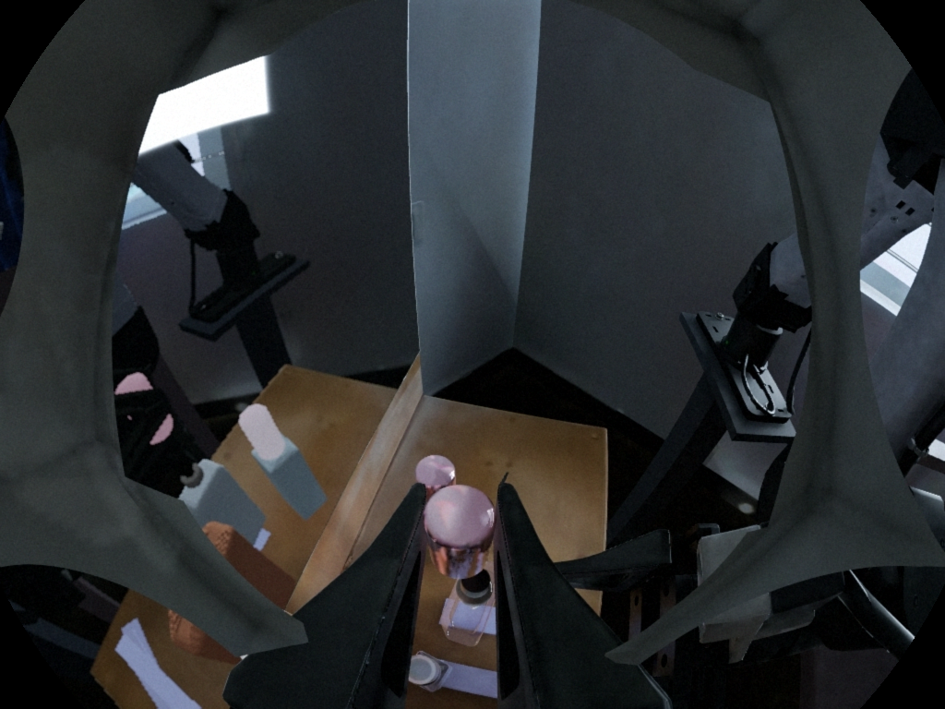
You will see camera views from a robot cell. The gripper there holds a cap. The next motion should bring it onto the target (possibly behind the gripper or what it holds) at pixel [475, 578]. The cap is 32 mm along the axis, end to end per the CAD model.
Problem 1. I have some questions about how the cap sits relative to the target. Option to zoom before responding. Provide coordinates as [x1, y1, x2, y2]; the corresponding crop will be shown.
[390, 460, 540, 610]
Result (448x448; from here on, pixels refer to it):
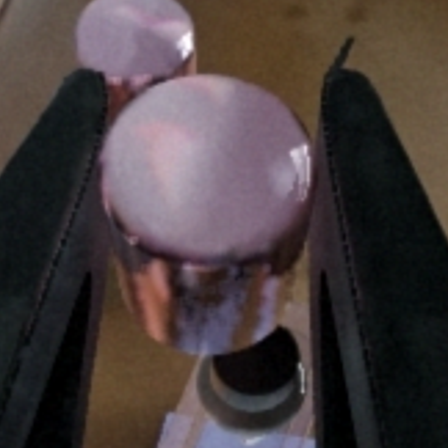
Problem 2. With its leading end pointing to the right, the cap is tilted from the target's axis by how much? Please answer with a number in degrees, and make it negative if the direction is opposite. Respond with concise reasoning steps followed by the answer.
Leading end at (208, 275)
30 mm back along its center line: (207, 162)
If it were straight, that would be at (208, 160)
The difference has a component of 0.3 px to the left
At about 11.78 px/mm, that's 0.3 / 11.78 = 0.0 mm
Its top leans asin(0.0 / 30) = 0° that way
Answer: 0
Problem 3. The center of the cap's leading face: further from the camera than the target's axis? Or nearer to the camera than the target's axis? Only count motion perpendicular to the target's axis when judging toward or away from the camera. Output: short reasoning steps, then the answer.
Leading end at (208, 275), target at (255, 354)
Gap along the axis ≈ 26.2 mm
Pushed straight on, it lands at (208, 339)
Its miss has a component of 11.7 px further from the camera
Scale that way ≈ 7.03 px/mm
Offset = 11.7 / 7.03 = 1.7 mm
Answer: further
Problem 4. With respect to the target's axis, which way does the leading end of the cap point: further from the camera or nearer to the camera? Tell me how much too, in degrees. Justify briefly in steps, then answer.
Leading end at (208, 275)
30 mm back along its center line: (207, 162)
If it were straight, that would be at (208, 160)
The difference has a component of 2.0 px nearer to the camera
At about 10.22 px/mm, that's 2.0 / 10.22 = 0.2 mm
Its top leans asin(0.2 / 30) = 0° that way
Answer: 0 deg
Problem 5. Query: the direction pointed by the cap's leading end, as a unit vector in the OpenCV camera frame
[-0.03, 0.77, 0.63]
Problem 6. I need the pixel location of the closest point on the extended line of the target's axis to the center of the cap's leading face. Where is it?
(264, 292)
